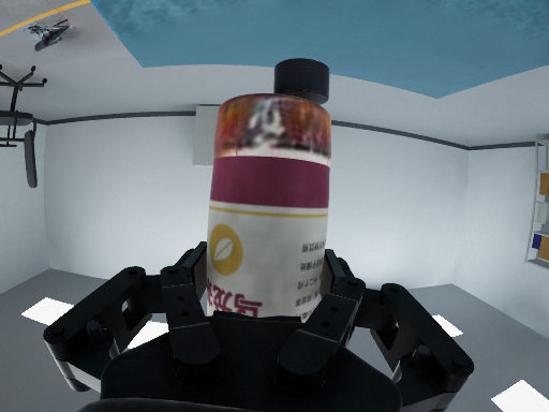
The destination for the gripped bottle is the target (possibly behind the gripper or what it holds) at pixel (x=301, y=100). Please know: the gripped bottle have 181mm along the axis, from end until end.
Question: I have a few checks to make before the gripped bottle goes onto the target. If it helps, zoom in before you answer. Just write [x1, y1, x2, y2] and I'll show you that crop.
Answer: [180, 60, 450, 330]
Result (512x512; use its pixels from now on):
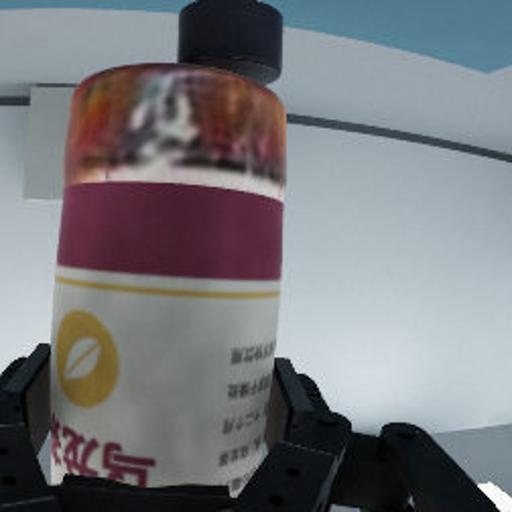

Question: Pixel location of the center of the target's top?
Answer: (229,75)

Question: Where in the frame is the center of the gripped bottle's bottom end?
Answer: (179,94)

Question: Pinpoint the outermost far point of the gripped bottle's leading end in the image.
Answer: (181,120)

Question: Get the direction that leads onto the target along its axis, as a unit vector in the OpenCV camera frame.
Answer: [0.06, -0.99, -0.11]

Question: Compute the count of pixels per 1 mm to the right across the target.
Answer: 3.5

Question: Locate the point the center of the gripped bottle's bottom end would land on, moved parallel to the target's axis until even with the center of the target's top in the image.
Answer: (180,77)

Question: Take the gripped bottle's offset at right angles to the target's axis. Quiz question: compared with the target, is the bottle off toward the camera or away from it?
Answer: Away from it

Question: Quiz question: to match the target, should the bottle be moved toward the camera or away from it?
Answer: Toward it

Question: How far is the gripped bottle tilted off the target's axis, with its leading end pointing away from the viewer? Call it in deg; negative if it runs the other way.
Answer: 3.2

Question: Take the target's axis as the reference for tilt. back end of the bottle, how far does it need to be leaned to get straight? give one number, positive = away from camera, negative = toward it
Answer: +3.2°

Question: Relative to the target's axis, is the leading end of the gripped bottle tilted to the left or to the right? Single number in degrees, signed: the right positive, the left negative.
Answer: 0.5
